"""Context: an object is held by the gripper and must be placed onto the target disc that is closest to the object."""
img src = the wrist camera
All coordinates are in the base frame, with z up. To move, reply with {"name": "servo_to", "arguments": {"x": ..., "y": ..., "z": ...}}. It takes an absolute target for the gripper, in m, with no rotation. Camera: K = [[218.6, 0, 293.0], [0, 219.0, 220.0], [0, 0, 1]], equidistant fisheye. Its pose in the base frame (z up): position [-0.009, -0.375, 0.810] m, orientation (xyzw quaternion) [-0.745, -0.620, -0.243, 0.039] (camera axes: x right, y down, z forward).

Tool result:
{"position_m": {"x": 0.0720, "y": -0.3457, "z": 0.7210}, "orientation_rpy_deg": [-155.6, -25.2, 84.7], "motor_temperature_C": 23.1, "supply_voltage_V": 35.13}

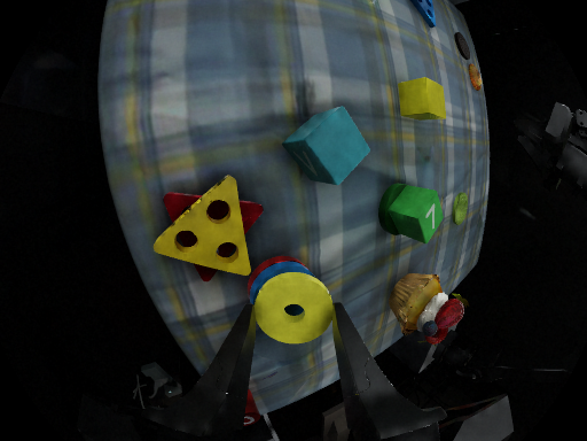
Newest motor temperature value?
23.1 C
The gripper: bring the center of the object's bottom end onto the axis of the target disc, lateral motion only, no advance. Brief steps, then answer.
Now at {"x": 0.0720, "y": -0.3457, "z": 0.7210}
Move by {"x": 0.0007, "y": 0.0001, "z": 0.0000}
x: 0.0720 + 0.0007 = 0.0727
y: -0.3457 + 0.0001 = -0.3456
z: 0.7210 + 0.0000 = 0.7210
Final answer: {"name": "servo_to", "arguments": {"x": 0.0727, "y": -0.3456, "z": 0.7210}}
